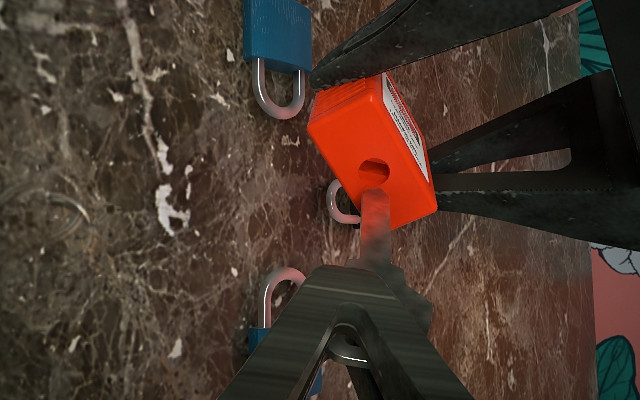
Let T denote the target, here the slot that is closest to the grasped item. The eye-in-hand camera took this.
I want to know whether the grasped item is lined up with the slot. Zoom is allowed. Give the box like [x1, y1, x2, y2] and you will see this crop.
[320, 130, 450, 260]
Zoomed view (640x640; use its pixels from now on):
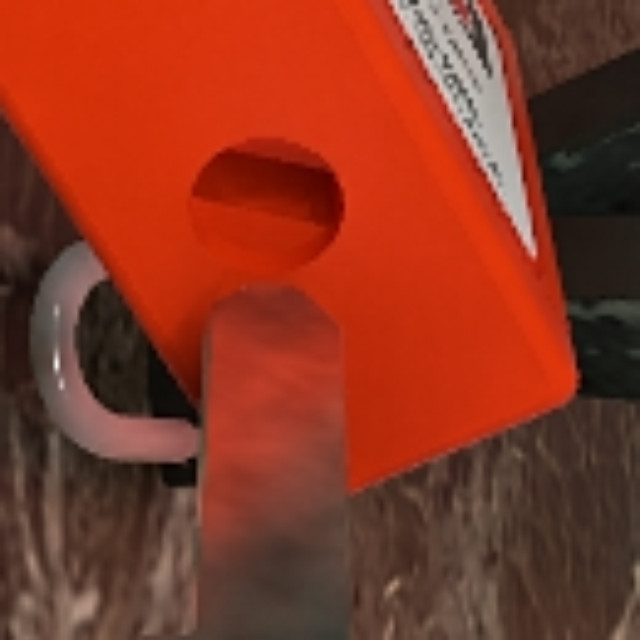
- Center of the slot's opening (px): [266, 207]
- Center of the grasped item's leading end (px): [274, 299]
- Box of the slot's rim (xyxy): [188, 138, 344, 273]
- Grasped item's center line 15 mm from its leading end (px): [272, 471]
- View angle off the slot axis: 29°
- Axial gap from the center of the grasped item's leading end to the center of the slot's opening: 2 mm
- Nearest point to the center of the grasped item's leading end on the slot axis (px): [266, 221]
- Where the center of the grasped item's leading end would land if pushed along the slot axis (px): [274, 284]
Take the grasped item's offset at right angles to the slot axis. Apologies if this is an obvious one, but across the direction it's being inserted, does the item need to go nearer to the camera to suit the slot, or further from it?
nearer
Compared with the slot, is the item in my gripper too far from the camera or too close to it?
It's too far from the camera.
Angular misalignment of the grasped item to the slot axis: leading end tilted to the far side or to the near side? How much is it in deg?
Near side, 4°
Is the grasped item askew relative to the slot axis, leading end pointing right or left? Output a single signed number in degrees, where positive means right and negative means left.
0
